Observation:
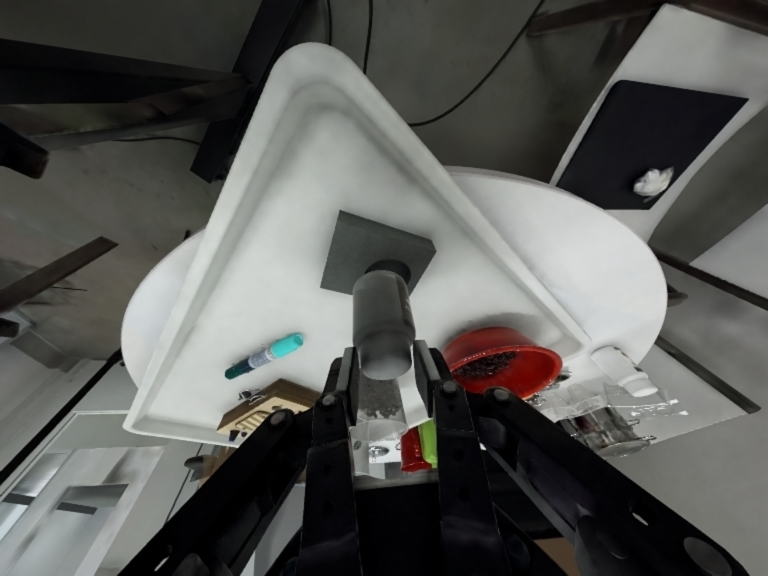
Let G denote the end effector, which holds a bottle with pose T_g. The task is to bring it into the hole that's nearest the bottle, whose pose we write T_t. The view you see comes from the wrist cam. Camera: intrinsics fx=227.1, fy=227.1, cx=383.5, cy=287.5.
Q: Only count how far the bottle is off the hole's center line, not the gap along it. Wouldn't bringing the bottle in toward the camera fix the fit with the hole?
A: No
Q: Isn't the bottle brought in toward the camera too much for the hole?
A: Yes
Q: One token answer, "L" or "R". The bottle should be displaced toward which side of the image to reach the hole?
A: R
